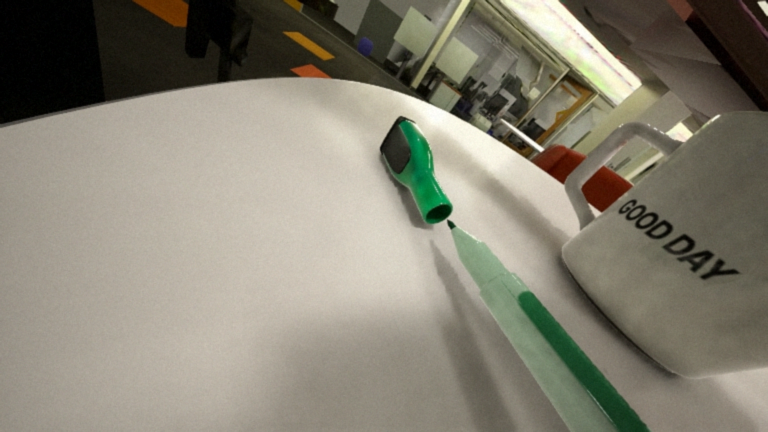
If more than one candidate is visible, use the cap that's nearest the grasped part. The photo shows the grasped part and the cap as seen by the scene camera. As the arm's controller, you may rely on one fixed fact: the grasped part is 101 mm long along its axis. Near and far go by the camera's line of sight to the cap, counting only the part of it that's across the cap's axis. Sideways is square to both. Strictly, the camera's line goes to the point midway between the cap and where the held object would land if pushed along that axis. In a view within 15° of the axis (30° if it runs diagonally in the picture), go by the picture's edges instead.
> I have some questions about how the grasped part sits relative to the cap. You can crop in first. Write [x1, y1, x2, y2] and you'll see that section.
[380, 180, 500, 300]
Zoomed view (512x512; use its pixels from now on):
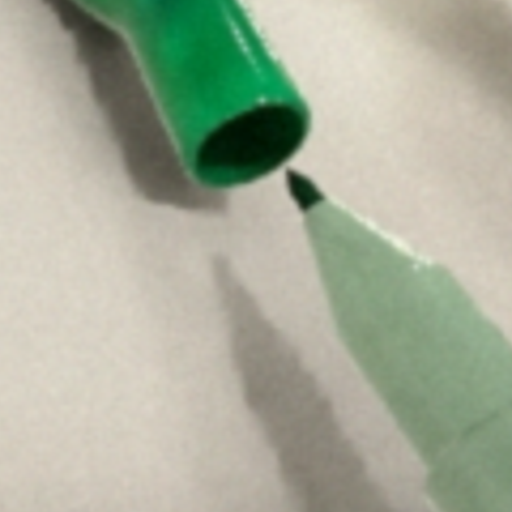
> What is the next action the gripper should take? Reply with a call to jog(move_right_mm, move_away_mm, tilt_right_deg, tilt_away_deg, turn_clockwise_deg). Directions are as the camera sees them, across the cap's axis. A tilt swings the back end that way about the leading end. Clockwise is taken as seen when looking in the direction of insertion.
jog(-1.5, 1.1, -7, 5, 0)
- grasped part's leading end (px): (285, 167)
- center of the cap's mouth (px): (249, 145)
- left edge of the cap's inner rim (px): (197, 173)
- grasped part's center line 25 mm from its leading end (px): (503, 451)
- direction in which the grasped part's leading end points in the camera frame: [-0.32, -0.64, 0.70]
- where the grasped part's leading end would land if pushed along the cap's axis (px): (264, 129)
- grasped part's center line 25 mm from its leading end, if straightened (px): (462, 485)
